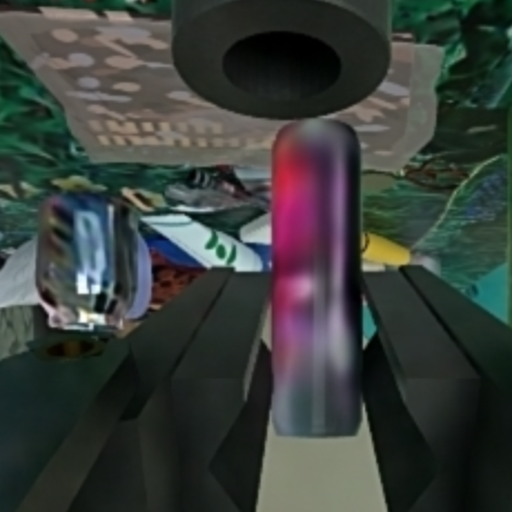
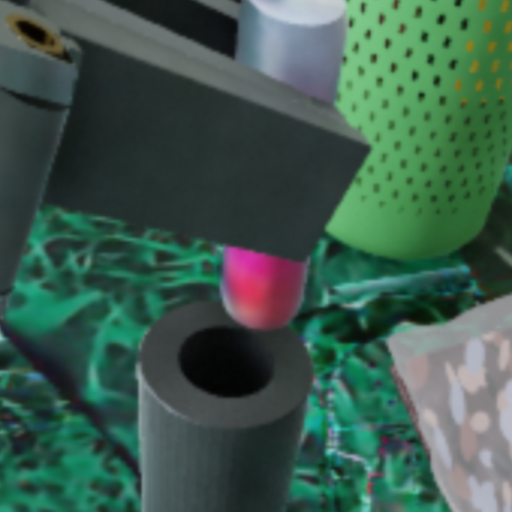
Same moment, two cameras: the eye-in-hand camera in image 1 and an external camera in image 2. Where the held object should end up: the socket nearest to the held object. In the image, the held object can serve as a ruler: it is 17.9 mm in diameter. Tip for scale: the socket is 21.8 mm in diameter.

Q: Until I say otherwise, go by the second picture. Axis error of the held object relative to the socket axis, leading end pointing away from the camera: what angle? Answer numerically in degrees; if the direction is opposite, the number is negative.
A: 0

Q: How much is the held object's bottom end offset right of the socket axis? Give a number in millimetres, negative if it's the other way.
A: 6

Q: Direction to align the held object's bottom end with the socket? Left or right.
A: Left

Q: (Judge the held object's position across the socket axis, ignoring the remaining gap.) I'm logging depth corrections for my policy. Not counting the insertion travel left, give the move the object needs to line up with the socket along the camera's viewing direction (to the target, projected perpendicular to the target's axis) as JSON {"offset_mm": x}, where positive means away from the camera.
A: {"offset_mm": -10}

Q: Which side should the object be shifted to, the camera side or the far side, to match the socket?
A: The camera side, 10 mm.
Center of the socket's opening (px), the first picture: (282, 69)
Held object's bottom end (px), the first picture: (316, 137)
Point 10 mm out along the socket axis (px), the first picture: (281, 123)
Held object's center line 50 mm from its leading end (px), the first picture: (316, 388)
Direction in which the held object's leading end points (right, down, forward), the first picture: [0.00, -1.00, 0.04]
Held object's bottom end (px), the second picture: (260, 304)
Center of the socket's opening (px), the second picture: (227, 361)
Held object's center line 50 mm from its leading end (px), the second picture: (289, 58)
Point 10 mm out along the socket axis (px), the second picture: (230, 325)
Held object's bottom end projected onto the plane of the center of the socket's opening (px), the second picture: (256, 334)
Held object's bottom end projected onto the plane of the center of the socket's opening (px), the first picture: (316, 96)

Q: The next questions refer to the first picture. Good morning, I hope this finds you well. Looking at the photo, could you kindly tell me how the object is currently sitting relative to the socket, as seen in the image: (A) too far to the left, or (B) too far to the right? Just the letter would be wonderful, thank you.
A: B

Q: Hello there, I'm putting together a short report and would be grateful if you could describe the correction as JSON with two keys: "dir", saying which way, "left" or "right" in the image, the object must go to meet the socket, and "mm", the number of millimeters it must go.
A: {"dir": "left", "mm": 7}
